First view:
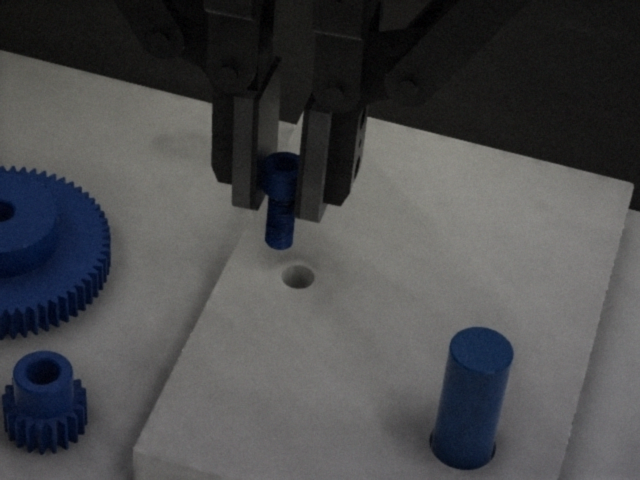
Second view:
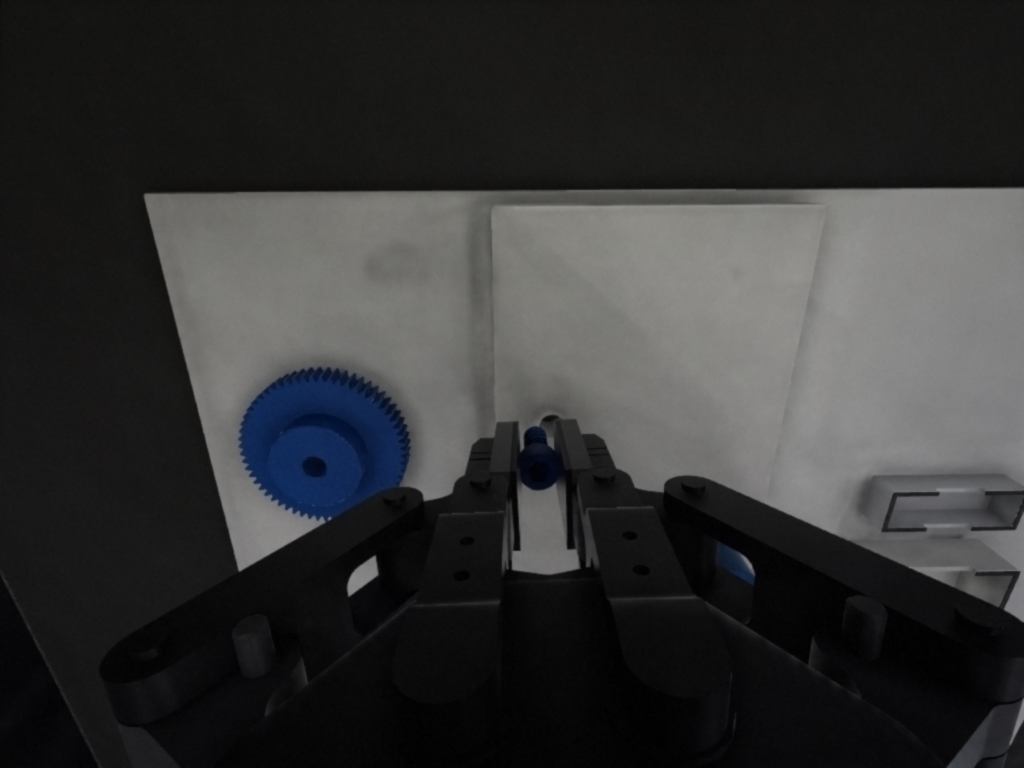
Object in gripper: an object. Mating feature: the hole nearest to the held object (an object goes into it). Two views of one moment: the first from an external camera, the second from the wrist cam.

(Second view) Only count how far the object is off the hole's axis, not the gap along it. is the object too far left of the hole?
yes
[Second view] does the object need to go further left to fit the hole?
no
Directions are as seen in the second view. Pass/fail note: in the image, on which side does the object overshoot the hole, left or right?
Left
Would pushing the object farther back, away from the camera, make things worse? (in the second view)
No
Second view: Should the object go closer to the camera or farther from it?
Farther
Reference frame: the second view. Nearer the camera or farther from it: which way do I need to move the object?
Farther from it.
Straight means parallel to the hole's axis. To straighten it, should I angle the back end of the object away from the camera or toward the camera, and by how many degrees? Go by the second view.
Away from the camera, 5 degrees
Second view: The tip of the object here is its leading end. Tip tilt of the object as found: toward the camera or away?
As found, the tip is tilted 5° away from the camera.
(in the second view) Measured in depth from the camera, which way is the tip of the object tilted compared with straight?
Away from the camera
